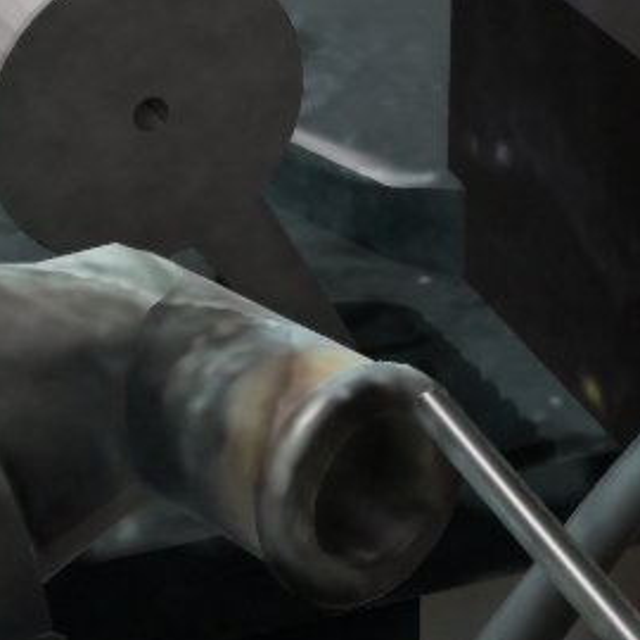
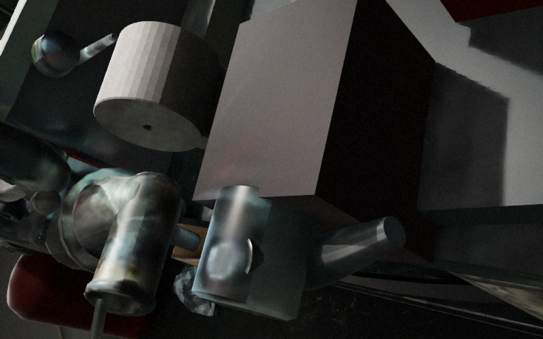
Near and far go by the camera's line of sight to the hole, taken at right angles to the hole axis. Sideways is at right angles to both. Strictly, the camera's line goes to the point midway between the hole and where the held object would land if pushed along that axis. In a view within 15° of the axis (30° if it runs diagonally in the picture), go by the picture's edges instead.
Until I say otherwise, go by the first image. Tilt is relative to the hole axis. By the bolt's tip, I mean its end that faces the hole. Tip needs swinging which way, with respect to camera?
Away from the camera.

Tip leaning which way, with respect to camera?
Toward the camera.

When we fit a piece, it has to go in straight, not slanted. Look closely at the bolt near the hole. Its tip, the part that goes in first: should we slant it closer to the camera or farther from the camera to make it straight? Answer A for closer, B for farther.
B

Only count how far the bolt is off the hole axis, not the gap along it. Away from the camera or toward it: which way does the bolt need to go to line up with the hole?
toward
